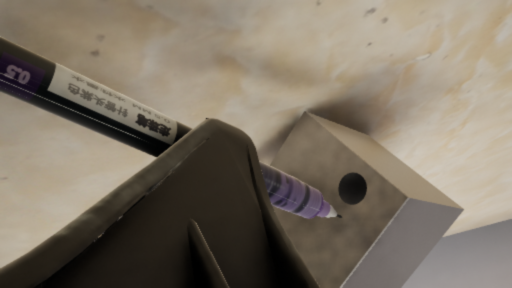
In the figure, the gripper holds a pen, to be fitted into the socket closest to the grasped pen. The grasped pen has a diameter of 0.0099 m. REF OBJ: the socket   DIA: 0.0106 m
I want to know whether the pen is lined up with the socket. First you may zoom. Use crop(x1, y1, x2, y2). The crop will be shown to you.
crop(230, 148, 370, 288)
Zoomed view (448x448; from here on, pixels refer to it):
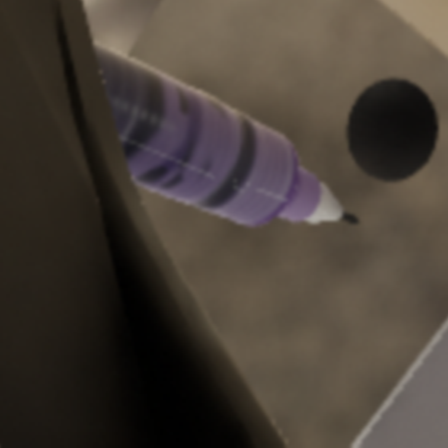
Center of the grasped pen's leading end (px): x=358, y=222
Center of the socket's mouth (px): x=391, y=129
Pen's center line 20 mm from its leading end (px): x=226, y=163
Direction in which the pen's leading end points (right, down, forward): [0.72, 0.36, 0.60]
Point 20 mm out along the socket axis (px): x=279, y=107
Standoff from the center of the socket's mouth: 2.3 mm
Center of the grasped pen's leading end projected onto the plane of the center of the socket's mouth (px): x=370, y=223
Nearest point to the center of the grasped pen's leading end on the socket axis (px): x=379, y=127
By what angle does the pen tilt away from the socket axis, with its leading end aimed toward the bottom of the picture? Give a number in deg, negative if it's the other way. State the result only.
+11
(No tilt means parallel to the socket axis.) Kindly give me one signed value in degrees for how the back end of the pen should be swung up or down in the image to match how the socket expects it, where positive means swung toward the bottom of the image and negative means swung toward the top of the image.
+11°
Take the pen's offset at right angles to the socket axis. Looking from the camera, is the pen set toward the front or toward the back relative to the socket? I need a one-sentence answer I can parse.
It is set toward the back.
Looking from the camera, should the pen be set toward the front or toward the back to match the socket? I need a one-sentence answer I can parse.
It should be set toward the front.
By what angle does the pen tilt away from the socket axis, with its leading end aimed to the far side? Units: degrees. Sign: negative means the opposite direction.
-8
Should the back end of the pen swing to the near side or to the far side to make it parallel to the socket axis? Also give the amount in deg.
Near side, 8°
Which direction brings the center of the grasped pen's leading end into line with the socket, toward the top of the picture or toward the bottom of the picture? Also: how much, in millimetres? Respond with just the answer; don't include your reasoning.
Up, 9.7 mm
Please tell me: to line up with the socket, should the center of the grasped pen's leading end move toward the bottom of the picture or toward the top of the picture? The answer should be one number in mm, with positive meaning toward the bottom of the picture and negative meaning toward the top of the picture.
-9.7
